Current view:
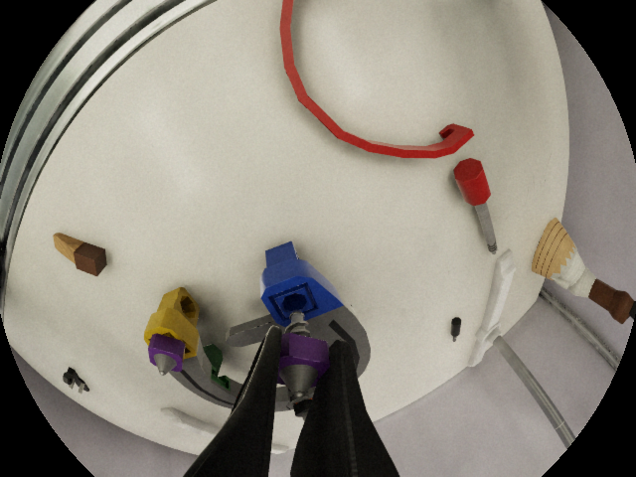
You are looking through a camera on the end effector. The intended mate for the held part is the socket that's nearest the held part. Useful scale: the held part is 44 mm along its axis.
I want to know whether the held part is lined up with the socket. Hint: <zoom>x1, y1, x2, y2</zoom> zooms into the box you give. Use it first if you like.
<zoom>240, 260, 340, 360</zoom>
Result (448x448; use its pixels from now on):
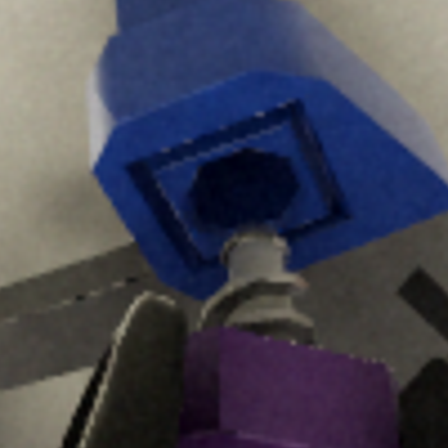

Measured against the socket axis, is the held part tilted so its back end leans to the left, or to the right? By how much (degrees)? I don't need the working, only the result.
Left, 9°

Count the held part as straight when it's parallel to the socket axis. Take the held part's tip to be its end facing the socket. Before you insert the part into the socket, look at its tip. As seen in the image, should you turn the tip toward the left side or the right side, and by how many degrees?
The left side, 9 degrees
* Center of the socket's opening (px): [245, 195]
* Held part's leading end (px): [254, 237]
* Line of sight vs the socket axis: 44°
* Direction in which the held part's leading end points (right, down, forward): [-0.09, -0.42, 0.90]
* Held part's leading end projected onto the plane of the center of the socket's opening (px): [244, 194]
